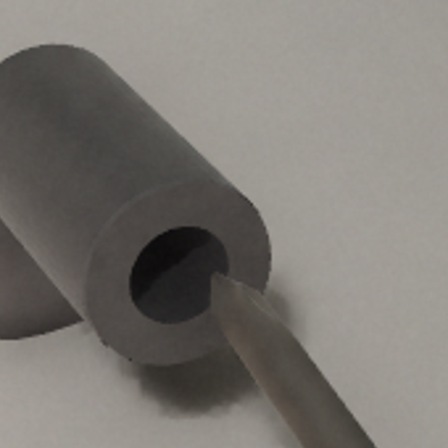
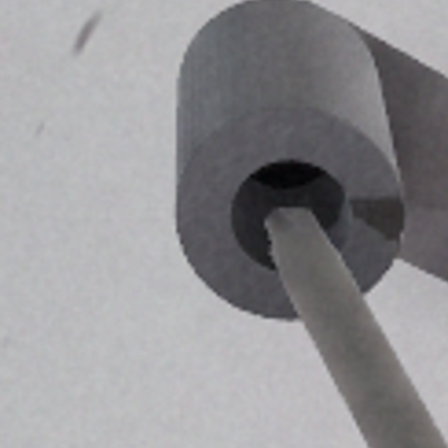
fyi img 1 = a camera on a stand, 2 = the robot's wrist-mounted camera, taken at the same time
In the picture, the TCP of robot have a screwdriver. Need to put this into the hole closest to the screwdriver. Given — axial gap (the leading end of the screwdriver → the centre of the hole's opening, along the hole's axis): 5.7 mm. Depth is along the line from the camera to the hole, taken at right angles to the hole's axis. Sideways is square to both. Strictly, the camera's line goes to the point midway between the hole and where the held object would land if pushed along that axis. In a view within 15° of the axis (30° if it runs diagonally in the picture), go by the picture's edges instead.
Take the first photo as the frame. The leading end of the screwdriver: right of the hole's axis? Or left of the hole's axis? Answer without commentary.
Right

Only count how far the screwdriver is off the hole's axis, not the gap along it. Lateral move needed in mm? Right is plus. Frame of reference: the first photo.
-2 mm

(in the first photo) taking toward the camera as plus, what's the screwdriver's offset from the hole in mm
+1 mm

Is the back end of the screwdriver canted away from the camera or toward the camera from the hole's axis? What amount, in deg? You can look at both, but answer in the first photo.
Away, 13°
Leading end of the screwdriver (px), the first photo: (214, 274)
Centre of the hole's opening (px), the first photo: (179, 275)
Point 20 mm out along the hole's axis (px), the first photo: (273, 377)
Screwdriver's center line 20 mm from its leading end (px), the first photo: (322, 423)
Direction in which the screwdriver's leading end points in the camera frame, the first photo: [-0.35, -0.57, 0.74]
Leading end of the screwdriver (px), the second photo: (278, 210)
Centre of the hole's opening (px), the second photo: (291, 217)
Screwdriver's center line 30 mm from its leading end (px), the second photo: (380, 395)
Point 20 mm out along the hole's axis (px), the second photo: (300, 304)
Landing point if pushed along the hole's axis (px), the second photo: (276, 187)
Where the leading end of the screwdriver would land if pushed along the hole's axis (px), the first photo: (189, 247)
